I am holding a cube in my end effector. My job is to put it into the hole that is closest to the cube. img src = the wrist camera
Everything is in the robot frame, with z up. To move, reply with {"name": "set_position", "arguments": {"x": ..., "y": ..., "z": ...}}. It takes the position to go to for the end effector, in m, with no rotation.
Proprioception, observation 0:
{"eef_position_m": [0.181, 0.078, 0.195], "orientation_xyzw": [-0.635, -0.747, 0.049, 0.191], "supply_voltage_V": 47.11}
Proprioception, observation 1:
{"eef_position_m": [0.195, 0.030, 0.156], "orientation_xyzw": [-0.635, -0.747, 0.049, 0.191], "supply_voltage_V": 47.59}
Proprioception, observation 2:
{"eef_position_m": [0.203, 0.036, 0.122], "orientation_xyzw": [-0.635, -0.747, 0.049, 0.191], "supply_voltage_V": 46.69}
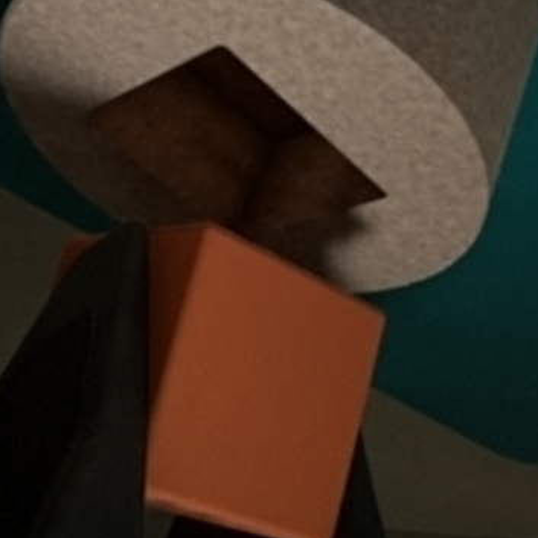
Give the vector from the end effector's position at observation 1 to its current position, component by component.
[0.008, 0.006, -0.034]
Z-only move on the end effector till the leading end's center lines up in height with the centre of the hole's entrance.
{"name": "set_position", "arguments": {"x": 0.203, "y": 0.036, "z": 0.107}}
